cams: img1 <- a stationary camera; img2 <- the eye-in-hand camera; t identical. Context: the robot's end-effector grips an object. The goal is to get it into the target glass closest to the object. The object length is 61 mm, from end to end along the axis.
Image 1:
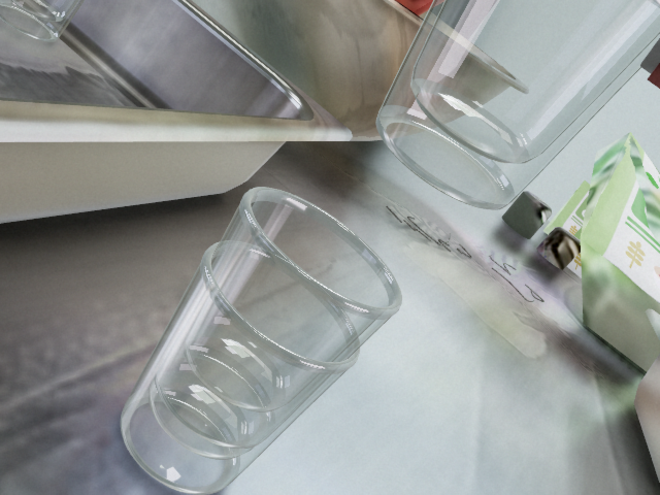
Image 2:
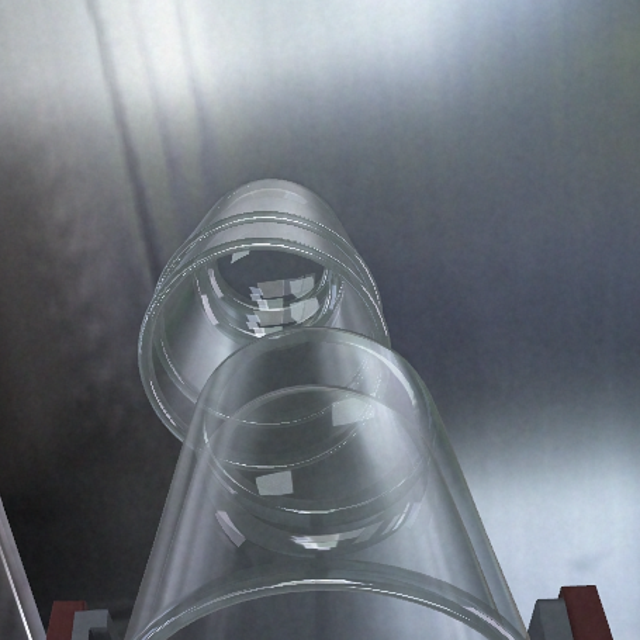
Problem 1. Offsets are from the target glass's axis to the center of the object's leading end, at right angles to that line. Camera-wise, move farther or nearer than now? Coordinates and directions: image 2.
Farther
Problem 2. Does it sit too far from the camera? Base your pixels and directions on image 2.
No.
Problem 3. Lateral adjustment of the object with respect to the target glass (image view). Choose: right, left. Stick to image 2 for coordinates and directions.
Left
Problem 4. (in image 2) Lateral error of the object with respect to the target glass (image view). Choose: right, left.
Right
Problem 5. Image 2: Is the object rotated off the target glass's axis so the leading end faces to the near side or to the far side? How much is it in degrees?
10° to the near side
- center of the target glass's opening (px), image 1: (326, 245)
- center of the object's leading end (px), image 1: (440, 162)
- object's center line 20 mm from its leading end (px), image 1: (486, 96)
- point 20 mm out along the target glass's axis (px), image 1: (369, 187)
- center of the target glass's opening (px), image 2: (263, 361)
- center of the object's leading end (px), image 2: (313, 423)
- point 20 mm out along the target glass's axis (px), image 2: (260, 405)
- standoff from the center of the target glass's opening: 36.4 mm
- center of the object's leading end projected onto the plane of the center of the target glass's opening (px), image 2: (310, 341)
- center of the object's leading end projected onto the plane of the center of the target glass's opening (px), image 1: (358, 268)
